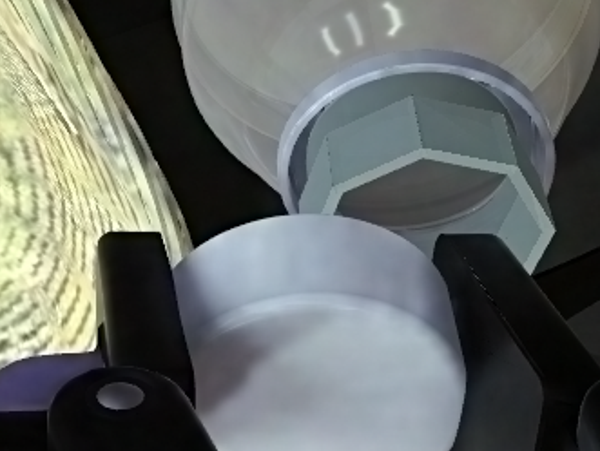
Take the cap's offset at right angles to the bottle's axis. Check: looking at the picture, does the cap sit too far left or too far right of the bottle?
Too far left
